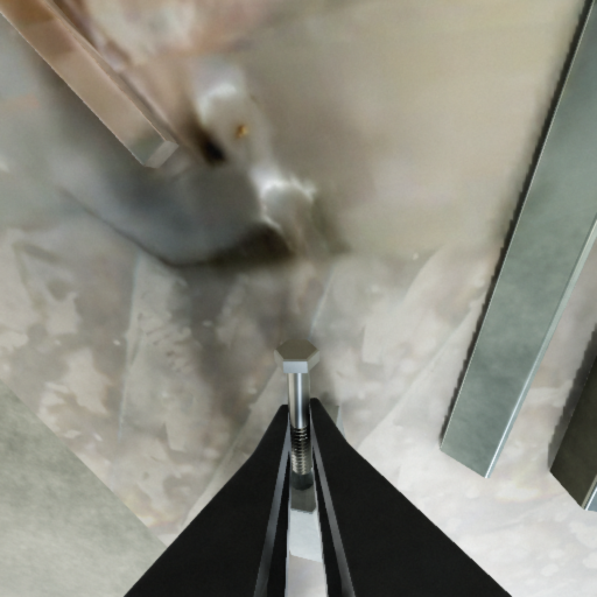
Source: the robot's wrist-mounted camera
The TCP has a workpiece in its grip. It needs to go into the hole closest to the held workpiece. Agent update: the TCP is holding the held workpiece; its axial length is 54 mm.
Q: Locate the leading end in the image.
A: [302, 467]

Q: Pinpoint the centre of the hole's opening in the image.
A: [303, 477]

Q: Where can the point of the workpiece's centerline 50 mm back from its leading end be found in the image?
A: [296, 359]

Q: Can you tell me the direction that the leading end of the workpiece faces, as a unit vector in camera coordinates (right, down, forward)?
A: [0.04, 0.93, 0.37]

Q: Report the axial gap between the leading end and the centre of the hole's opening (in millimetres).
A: 3 mm

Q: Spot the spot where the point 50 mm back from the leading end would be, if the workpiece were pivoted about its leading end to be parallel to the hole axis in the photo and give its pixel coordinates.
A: [272, 359]

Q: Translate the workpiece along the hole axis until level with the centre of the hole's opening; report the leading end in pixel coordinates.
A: [303, 472]

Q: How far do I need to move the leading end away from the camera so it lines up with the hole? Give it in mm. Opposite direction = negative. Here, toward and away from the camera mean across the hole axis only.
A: -2

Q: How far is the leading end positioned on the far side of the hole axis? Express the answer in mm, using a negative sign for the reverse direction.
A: 2

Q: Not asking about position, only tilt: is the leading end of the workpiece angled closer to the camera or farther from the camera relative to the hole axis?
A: farther

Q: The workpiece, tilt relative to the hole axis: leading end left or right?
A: left

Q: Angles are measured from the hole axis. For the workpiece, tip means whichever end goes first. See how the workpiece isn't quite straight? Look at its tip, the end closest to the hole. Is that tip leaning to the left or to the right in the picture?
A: Left

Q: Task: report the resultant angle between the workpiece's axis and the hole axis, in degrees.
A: 10°
